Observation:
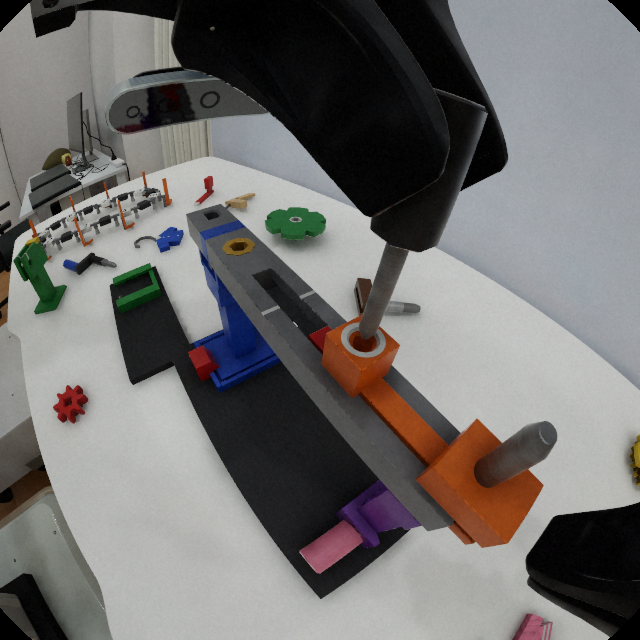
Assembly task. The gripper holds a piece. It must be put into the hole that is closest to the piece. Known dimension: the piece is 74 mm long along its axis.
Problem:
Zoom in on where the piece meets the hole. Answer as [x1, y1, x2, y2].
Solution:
[300, 240, 430, 370]
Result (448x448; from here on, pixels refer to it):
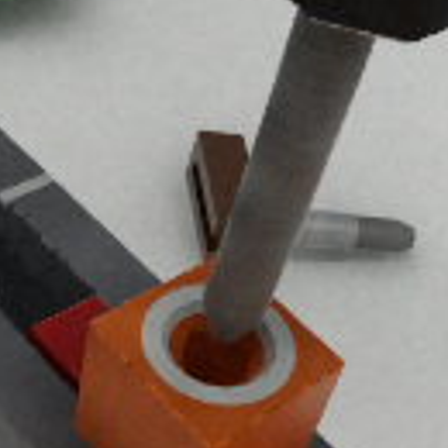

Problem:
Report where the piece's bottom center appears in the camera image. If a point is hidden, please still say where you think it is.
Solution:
(221, 336)

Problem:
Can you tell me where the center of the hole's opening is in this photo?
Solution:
(219, 341)

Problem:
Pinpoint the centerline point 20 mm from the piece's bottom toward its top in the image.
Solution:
(279, 184)

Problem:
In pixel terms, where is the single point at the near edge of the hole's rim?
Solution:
(207, 381)

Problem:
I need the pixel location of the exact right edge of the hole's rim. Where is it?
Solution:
(270, 356)

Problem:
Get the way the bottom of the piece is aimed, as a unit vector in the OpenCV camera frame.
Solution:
[-0.12, 0.65, 0.75]

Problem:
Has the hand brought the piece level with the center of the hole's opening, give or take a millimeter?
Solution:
Yes

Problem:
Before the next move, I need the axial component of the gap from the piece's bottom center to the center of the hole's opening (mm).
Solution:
1

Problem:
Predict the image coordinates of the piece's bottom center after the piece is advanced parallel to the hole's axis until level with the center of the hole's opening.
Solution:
(220, 341)

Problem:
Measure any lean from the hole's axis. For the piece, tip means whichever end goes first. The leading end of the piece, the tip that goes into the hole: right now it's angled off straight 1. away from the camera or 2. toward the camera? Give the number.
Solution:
1

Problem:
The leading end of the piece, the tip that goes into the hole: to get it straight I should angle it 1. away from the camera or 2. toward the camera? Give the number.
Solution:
2

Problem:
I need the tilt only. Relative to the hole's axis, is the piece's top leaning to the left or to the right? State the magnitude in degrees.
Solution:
3° right

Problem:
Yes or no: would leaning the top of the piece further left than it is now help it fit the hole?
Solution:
yes

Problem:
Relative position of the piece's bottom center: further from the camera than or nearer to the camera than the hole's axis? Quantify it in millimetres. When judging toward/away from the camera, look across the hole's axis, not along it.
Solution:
0 mm
